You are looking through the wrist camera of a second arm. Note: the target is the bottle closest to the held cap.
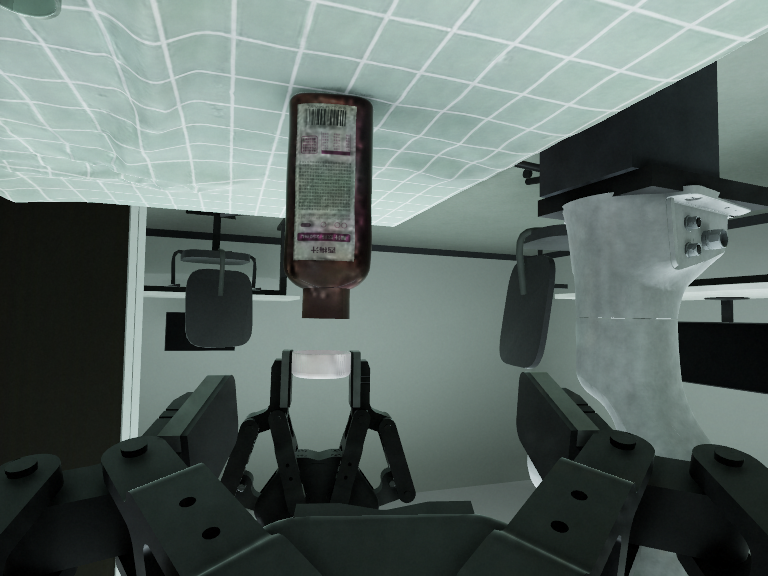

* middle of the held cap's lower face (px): [321, 351]
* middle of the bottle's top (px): [325, 318]
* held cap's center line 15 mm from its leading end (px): [321, 373]
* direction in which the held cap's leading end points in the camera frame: [0.02, -1.00, 0.06]
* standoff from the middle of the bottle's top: 23.4 mm
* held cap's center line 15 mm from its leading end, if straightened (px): [321, 373]
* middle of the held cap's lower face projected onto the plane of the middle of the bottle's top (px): [322, 318]
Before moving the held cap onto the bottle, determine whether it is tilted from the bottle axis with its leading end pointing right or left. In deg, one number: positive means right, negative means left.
0
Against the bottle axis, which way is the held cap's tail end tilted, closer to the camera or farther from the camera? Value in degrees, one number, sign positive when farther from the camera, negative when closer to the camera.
0
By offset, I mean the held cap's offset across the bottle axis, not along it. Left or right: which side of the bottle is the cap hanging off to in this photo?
left
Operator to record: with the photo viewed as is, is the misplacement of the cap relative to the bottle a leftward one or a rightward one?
Leftward
